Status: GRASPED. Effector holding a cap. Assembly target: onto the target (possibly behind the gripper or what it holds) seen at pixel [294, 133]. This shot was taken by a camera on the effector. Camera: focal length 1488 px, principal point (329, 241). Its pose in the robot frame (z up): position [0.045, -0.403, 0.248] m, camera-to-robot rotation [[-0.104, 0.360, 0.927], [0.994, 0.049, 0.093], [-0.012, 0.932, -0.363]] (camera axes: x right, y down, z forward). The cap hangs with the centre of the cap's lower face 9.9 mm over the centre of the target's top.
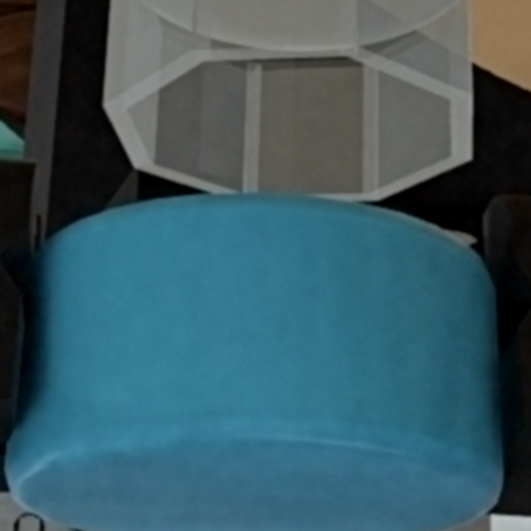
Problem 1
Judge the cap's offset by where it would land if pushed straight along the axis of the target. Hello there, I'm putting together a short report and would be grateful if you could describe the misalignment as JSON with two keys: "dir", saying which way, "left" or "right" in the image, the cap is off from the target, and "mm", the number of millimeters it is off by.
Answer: {"dir": "left", "mm": 2.0}
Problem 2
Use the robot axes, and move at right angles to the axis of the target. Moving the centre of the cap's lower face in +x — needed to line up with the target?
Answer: No
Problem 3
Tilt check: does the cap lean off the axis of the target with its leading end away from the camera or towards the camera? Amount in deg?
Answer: Away, 2 deg
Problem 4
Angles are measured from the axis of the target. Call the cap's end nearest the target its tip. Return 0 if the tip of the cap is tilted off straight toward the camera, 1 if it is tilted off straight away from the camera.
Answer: 1
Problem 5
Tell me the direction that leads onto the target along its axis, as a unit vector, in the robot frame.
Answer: [0.00, 0.00, -1.00]
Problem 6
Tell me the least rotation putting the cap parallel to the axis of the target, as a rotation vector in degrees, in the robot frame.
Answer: [0, 2, 0]
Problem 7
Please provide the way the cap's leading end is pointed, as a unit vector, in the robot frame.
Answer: [0.03, -0.01, -1.00]
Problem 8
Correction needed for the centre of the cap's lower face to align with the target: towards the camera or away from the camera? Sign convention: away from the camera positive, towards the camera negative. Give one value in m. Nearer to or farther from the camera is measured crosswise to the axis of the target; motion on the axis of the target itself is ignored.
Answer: -0.0025
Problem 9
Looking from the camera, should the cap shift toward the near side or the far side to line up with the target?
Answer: Near side
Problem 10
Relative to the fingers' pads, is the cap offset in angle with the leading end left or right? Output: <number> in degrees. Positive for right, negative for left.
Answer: 0
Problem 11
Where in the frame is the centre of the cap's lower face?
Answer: (260, 282)
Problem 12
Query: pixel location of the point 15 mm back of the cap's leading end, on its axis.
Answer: (255, 506)
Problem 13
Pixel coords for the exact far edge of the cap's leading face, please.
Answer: (260, 357)
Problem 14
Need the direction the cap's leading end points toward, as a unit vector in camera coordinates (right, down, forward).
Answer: [0.00, -0.92, 0.39]
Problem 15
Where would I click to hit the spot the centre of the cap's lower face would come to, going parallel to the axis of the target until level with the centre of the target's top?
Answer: (264, 148)
